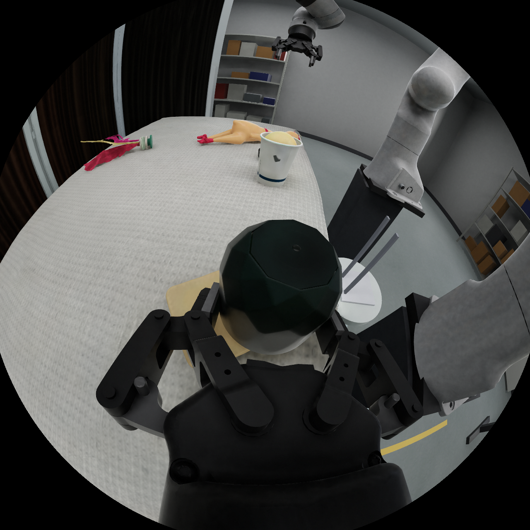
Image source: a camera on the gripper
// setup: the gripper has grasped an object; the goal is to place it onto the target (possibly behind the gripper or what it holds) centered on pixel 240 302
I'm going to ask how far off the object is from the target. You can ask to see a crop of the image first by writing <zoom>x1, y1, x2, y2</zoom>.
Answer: <zoom>120, 160, 420, 460</zoom>
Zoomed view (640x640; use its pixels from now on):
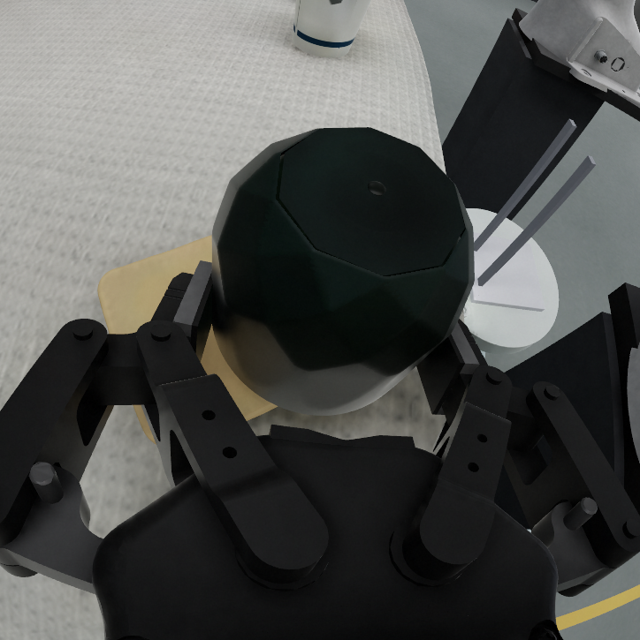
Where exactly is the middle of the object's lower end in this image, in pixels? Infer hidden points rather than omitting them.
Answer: [318, 311]
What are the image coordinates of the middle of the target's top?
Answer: [257, 303]
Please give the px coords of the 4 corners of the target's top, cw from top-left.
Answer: [90, 274], [333, 193], [424, 322], [153, 454]
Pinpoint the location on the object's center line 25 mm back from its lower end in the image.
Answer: [334, 277]
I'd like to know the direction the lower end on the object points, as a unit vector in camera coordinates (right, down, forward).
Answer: [-0.18, 0.60, 0.78]
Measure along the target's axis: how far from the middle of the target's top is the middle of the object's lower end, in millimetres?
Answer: 10 mm
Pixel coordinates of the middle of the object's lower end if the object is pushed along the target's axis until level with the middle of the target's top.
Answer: [313, 321]
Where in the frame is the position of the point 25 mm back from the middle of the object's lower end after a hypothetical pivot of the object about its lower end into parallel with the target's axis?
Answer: [334, 278]
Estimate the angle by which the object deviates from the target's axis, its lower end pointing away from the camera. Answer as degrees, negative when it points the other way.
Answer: -1
